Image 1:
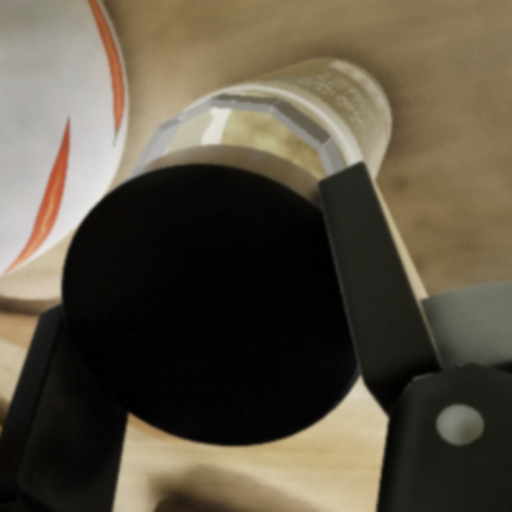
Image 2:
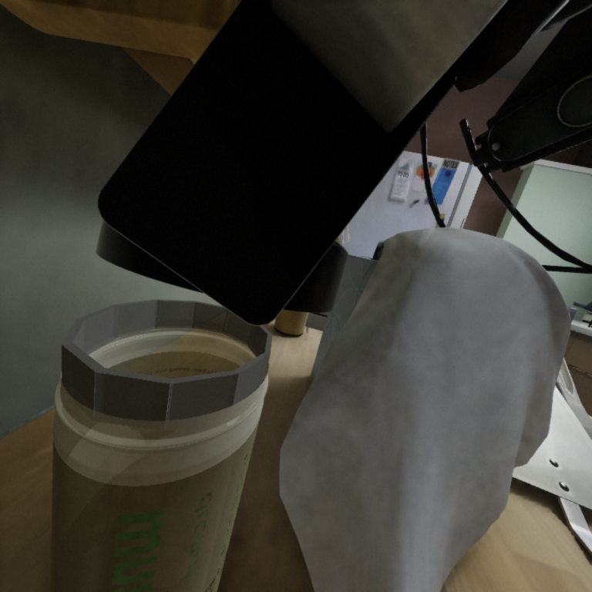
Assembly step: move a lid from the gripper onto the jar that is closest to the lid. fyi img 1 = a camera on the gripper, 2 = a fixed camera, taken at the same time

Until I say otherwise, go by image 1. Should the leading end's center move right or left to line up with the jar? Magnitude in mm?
3.9 mm left

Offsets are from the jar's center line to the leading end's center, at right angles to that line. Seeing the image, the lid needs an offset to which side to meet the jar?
The left

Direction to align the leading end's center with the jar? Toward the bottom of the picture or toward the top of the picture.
up

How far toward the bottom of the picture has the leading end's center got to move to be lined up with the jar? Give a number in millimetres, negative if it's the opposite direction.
-8.1

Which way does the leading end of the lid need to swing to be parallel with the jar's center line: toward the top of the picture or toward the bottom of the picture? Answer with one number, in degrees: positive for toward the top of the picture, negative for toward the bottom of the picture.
0

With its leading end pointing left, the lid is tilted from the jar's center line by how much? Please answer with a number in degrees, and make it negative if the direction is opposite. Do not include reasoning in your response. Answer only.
7
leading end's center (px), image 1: [219, 287]
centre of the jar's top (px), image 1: [228, 216]
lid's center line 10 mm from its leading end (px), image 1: [206, 312]
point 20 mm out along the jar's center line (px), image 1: [189, 251]
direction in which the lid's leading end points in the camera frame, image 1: [0.31, -0.41, 0.86]
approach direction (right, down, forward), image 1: [0.42, -0.39, 0.82]
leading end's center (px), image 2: [232, 279]
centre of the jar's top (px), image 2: [187, 327]
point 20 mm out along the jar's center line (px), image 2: [197, 249]
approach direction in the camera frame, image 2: [-0.23, 0.95, 0.22]
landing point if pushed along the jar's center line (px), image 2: [223, 335]
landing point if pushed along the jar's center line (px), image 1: [244, 258]

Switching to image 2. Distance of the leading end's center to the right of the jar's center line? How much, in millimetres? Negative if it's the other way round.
8.6

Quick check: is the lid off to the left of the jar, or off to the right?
It's off to the right.
